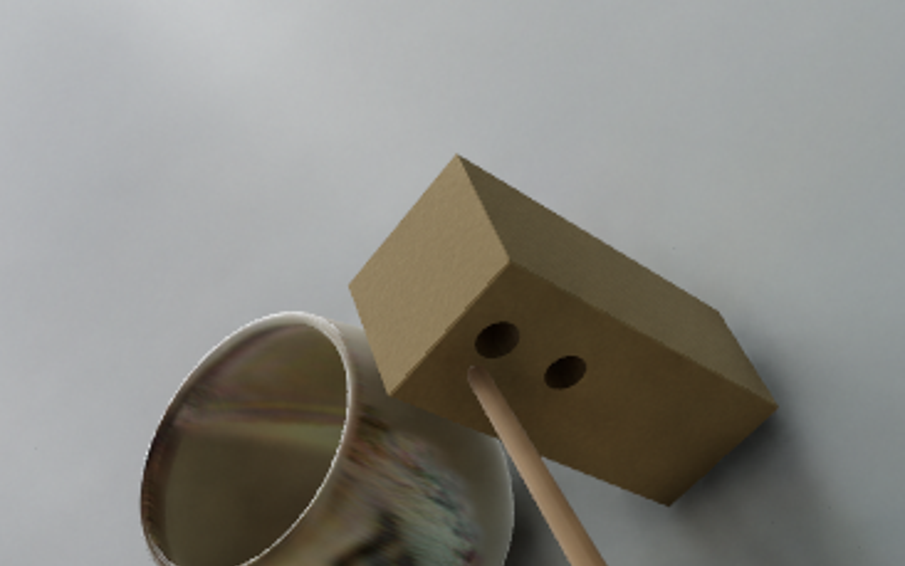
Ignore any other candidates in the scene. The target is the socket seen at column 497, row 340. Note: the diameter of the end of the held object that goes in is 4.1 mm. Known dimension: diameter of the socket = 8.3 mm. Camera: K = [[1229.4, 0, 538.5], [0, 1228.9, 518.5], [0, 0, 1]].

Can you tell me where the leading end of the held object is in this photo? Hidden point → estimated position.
x=474, y=370
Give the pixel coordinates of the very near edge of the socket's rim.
x=490, y=324
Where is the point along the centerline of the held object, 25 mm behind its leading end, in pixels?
x=525, y=456
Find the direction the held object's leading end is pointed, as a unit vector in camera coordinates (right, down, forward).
[-0.37, -0.65, 0.67]
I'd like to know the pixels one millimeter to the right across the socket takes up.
5.7
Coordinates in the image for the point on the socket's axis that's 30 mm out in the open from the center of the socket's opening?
x=553, y=462
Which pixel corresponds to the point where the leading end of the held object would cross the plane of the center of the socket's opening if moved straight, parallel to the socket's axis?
x=470, y=361
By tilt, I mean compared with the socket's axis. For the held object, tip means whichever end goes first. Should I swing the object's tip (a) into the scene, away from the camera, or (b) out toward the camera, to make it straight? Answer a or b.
b
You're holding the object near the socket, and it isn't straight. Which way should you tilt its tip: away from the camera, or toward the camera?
toward
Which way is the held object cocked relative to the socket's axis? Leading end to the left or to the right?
Left
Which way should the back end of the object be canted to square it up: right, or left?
It should be canted left.
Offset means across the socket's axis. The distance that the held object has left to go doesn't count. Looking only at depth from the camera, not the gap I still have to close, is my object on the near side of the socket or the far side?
It's on the far side.
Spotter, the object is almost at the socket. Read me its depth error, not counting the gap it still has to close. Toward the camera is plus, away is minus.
-2.2 mm
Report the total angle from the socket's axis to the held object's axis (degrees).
8
